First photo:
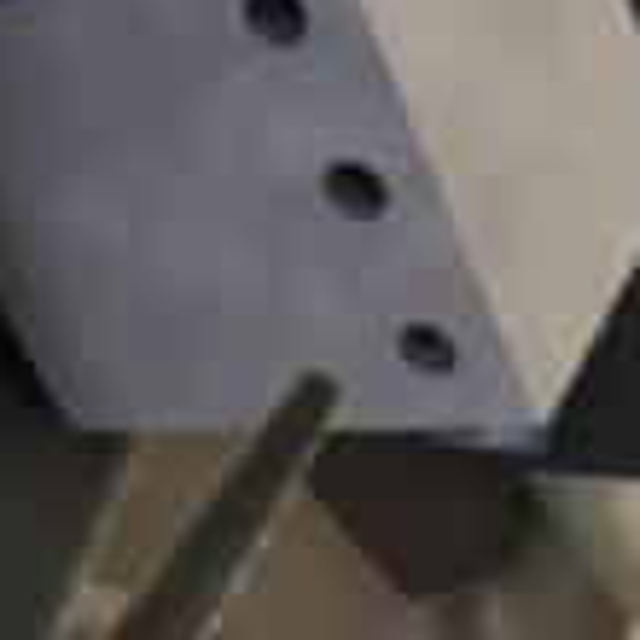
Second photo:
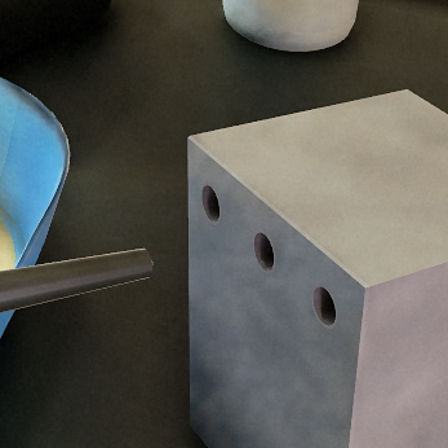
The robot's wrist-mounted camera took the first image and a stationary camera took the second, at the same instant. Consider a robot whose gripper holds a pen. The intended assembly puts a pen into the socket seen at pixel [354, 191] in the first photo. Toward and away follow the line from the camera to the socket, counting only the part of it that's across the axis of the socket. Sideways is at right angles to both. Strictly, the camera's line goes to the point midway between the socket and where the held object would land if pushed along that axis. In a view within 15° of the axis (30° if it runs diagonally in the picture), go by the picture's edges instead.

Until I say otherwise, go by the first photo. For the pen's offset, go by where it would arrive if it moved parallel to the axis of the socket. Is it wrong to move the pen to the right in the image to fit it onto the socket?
Yes
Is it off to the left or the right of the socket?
right
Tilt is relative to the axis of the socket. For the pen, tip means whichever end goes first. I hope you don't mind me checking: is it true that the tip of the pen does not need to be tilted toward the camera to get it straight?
No
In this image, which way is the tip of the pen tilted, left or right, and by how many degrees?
Left, 3 degrees
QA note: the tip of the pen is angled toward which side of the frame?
Left
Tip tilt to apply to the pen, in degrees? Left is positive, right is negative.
-3°
